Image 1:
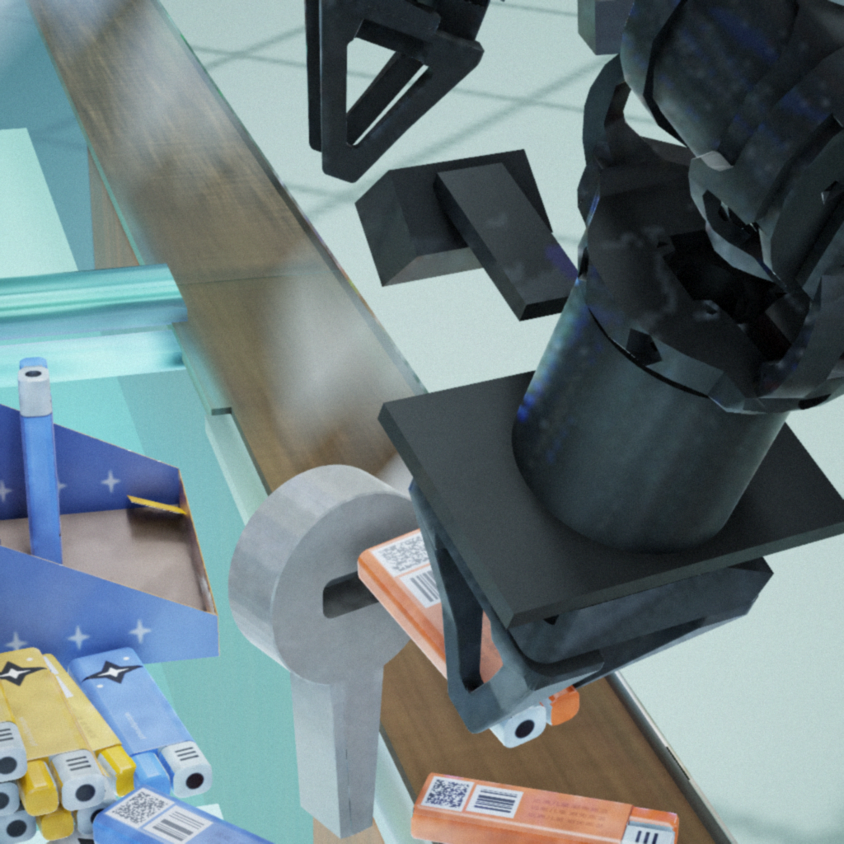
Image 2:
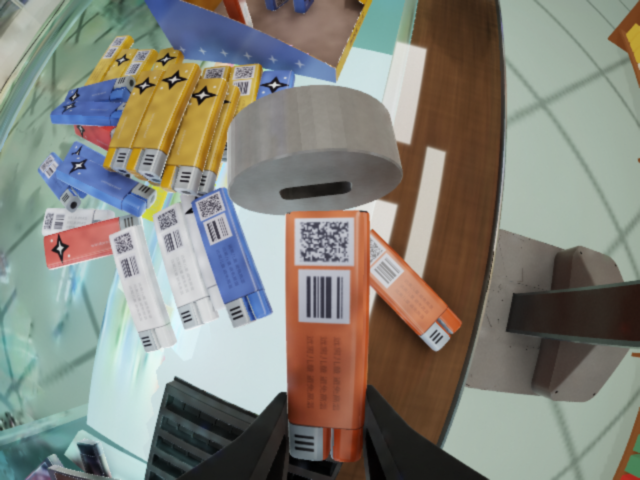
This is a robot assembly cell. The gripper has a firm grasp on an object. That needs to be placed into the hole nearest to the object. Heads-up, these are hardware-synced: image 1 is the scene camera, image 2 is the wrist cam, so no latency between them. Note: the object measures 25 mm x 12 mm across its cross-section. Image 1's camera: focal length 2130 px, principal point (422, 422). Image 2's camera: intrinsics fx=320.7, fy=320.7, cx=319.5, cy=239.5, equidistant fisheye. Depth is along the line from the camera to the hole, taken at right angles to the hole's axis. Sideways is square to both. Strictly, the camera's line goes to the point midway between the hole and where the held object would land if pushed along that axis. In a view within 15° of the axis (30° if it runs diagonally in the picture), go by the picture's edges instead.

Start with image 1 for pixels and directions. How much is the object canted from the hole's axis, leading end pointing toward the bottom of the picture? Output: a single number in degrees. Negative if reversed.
-11
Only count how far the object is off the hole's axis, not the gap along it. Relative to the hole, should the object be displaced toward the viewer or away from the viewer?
Away from the viewer
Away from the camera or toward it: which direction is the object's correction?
Away from the camera.
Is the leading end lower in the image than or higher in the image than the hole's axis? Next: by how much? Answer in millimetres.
15.0 mm higher
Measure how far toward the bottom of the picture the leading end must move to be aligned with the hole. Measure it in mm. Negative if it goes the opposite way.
15.0
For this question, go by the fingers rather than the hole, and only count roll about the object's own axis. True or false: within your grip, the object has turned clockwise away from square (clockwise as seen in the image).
False
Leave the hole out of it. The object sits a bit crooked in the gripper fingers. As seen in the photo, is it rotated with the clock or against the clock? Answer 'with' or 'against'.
against
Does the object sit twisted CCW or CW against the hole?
It sits twisted 9° CCW.
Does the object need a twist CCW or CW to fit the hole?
It needs a 9° twist CW.
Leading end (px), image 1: (393, 553)
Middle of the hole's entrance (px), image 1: (358, 590)
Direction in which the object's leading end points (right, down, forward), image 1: [-0.50, -0.50, 0.70]
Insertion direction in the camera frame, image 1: [-0.61, -0.33, 0.72]
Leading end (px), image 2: (327, 212)
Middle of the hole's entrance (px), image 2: (316, 190)
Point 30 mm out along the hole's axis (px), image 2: (325, 273)
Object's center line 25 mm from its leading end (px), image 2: (327, 296)
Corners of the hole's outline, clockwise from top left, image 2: (277, 189), (352, 180), (350, 193), (283, 200)
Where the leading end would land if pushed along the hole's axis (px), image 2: (322, 171)
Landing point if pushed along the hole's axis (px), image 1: (366, 535)
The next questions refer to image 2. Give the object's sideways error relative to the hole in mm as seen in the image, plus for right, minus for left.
+3.0 mm
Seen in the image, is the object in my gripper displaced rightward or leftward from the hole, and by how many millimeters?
Rightward, 3.0 mm
